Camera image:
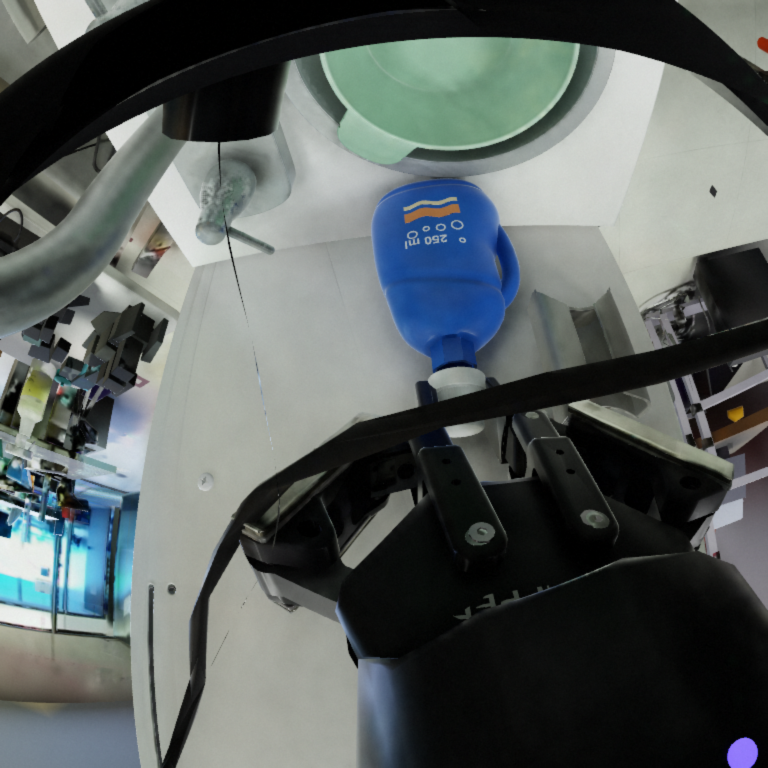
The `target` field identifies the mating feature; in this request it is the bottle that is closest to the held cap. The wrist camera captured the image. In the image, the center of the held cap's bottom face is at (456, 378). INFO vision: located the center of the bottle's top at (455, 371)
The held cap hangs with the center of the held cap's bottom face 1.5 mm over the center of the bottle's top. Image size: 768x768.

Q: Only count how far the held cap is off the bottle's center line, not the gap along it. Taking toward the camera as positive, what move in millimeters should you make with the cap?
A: 4.0 mm
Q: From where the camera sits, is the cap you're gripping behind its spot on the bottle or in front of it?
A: Behind
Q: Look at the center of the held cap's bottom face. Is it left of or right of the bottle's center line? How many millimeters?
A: 0.1 mm right
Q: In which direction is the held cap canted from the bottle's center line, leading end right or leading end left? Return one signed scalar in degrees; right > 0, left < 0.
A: +1
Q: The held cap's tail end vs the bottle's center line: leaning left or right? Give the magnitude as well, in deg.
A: 1 degree left
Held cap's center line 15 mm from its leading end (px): (460, 411)
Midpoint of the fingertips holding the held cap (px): (455, 397)
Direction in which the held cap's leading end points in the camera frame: [-0.03, -0.91, 0.41]
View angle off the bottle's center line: 62 degrees
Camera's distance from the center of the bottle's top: 16.6 cm
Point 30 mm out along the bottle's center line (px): (463, 439)
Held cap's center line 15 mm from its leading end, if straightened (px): (460, 411)
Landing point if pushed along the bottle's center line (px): (455, 375)
